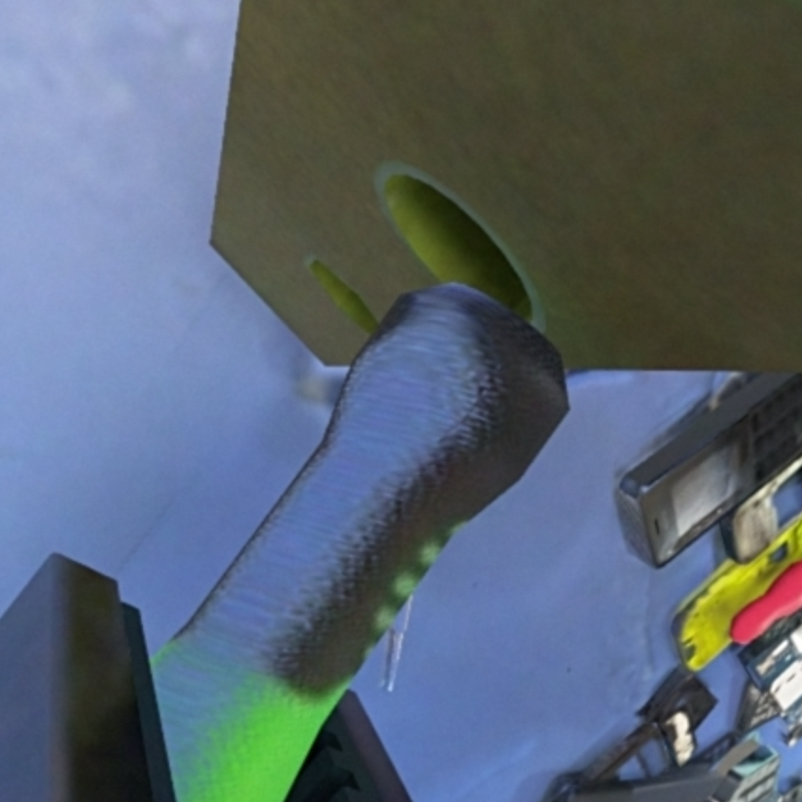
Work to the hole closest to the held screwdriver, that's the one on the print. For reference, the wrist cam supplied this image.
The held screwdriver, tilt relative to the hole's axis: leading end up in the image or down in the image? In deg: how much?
up, 10.0 degrees
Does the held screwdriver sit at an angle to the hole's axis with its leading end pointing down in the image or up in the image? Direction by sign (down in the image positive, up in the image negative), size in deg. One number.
-10.0
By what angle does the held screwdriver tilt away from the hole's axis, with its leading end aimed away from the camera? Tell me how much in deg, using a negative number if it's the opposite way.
-4.1
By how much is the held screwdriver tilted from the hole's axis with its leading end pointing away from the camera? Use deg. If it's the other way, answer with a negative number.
-4.1
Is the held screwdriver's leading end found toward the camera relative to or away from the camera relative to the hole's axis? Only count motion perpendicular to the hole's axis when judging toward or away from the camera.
toward
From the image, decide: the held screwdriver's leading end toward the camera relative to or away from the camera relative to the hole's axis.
toward
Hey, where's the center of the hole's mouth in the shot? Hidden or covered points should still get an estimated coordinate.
(456, 254)
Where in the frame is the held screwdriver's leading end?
(503, 324)
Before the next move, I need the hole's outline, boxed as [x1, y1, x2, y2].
[384, 174, 532, 329]
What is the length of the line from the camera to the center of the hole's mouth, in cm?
7.4 cm
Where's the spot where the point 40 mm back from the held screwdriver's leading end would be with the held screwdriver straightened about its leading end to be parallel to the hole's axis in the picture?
(132, 692)
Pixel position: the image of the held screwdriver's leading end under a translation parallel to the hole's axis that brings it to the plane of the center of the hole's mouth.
(536, 291)
